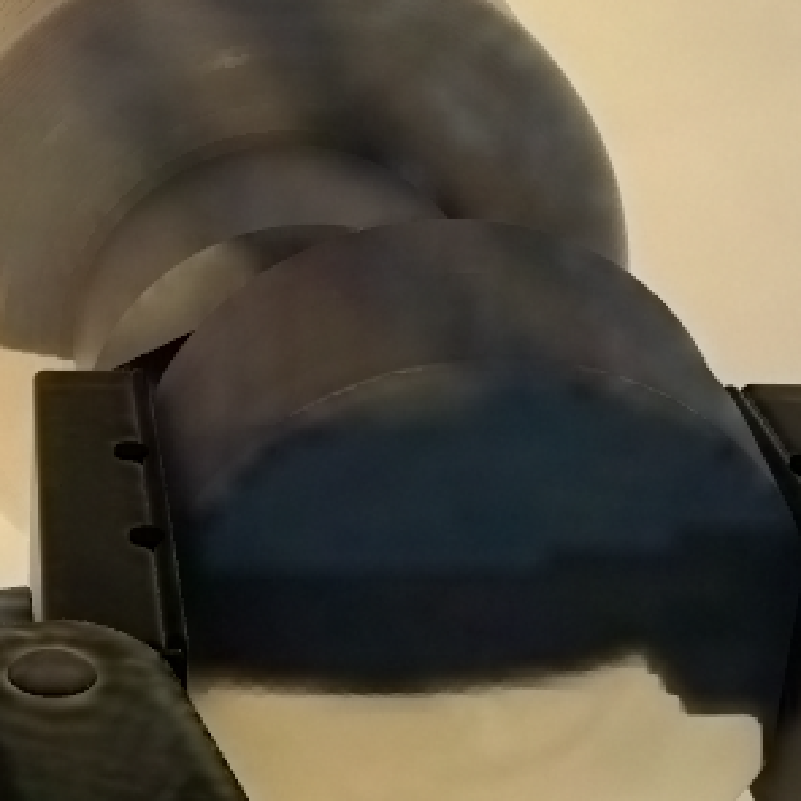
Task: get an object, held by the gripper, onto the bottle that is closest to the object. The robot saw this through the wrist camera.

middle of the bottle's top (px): (304, 433)
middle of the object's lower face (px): (428, 484)
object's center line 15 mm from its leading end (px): (464, 618)
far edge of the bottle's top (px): (365, 622)
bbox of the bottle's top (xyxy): [80, 223, 530, 630]
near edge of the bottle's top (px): (240, 232)
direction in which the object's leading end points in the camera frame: [0.01, -0.44, 0.90]
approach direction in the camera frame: [0.00, -0.35, 0.94]
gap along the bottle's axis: 12.9 mm
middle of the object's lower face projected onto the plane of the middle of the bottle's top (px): (398, 401)
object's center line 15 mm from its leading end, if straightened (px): (468, 596)
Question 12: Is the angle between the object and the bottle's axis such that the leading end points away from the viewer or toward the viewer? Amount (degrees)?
toward, 5°
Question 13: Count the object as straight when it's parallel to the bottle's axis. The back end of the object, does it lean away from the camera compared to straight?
Yes
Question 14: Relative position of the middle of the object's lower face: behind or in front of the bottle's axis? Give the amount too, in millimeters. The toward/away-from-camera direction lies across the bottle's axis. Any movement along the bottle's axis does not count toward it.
in front, 0.3 mm
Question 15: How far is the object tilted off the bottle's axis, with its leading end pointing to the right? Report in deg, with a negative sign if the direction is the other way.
2
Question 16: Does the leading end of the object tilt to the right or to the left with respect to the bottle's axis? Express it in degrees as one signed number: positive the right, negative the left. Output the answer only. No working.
2
